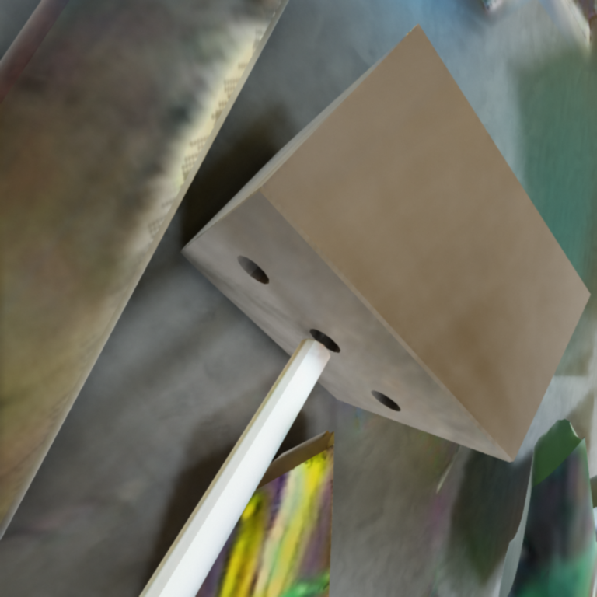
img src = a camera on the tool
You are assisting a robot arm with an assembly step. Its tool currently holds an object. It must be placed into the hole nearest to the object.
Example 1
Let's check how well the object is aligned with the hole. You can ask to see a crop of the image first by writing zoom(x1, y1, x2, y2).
zoom(220, 310, 390, 480)
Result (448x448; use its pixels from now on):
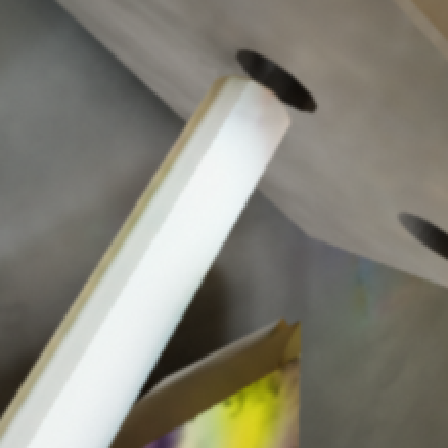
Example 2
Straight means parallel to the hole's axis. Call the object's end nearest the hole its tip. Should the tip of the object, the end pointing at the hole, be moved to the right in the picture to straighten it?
Yes
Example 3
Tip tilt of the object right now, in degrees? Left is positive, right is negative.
+5°
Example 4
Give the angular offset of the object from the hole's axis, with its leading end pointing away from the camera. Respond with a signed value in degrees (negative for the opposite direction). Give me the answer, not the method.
+13
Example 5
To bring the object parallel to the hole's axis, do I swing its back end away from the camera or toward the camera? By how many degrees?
away, 13°
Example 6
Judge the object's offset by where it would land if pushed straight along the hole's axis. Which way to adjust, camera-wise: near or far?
Near.
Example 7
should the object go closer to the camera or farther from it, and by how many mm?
closer to the camera, 3.2 mm
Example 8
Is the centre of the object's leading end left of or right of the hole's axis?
left
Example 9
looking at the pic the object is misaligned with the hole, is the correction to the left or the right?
to the right
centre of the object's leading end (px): [254, 99]
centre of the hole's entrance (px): [275, 81]
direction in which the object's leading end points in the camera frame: [0.48, -0.69, 0.54]
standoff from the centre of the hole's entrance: 0.0017 m
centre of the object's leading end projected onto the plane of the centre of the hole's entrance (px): [264, 85]
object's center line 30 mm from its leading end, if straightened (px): [42, 389]
